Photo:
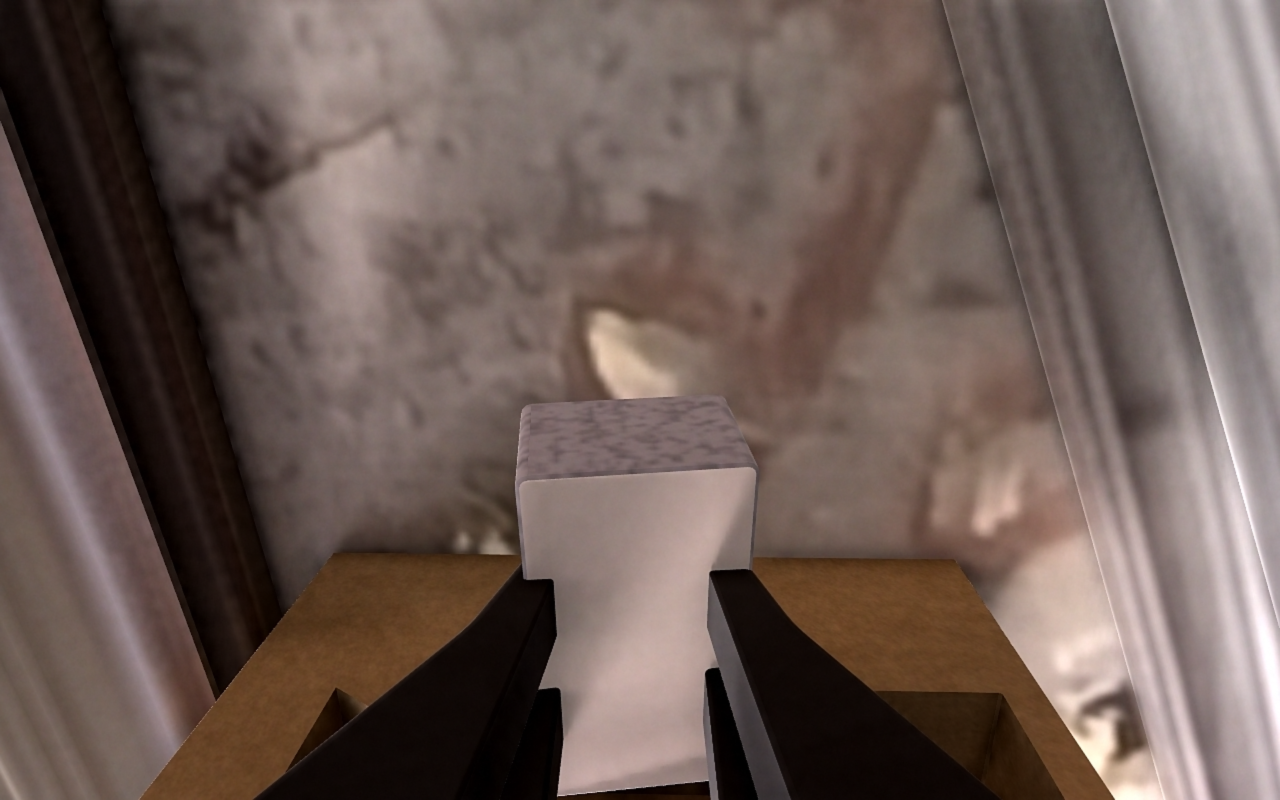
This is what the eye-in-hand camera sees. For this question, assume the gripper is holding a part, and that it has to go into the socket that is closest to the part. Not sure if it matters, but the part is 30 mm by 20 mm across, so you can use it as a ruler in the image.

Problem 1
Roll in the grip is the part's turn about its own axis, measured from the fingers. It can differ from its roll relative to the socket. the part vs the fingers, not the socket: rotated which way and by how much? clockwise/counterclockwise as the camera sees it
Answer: counterclockwise, 6°
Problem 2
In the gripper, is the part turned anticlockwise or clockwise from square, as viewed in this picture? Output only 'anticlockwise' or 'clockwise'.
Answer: anticlockwise
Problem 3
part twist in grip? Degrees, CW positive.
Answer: -6°
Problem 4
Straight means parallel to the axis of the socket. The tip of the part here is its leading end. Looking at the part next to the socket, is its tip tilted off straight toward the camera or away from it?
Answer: Its tip is tilted off away from the camera.
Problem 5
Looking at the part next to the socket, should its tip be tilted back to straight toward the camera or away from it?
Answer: Its tip should be tilted back toward the camera.
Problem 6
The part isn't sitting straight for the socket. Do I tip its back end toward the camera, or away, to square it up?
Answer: Away
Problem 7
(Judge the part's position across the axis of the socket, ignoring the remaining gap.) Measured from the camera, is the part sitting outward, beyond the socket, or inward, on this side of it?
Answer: Inward
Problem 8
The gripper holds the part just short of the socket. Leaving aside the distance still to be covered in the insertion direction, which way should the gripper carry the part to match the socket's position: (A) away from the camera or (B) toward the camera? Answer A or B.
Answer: A
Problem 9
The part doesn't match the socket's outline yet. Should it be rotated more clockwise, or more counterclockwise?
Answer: It should be rotated more clockwise.
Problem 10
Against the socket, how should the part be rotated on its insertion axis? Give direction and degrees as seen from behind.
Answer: Clockwise 8°
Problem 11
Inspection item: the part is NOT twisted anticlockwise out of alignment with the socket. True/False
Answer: False
